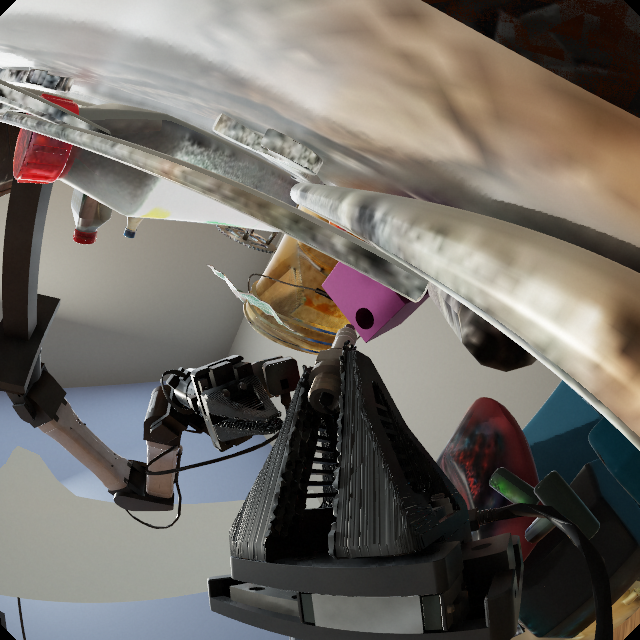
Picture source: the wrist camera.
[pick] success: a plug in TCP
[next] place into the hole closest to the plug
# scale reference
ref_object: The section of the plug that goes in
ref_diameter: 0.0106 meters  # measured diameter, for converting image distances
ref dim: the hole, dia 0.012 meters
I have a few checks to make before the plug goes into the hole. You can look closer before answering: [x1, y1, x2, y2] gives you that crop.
[250, 270, 380, 400]
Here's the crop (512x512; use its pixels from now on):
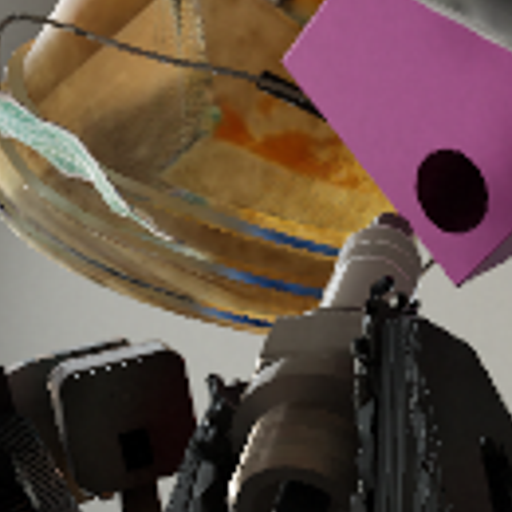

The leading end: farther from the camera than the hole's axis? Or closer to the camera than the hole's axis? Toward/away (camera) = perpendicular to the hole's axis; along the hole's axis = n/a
farther

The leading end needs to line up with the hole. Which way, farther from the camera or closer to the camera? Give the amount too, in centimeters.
closer, 0.33 cm

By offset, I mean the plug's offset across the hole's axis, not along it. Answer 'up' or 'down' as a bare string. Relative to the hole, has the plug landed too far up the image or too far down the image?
down

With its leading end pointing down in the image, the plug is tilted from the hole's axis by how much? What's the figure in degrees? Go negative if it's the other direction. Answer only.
-22

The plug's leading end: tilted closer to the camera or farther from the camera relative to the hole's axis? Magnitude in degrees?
farther, 21 degrees
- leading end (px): x=391, y=229
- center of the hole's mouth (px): x=451, y=191
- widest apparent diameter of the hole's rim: 88 px
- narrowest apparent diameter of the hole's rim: 69 px
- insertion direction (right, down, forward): [0.67, -0.25, 0.70]
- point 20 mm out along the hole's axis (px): x=360, y=230
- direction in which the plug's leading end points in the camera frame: [0.23, -0.45, 0.86]
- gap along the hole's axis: 1.07 cm
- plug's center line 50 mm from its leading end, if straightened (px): x=98, y=357
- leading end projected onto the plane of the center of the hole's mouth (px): x=438, y=209
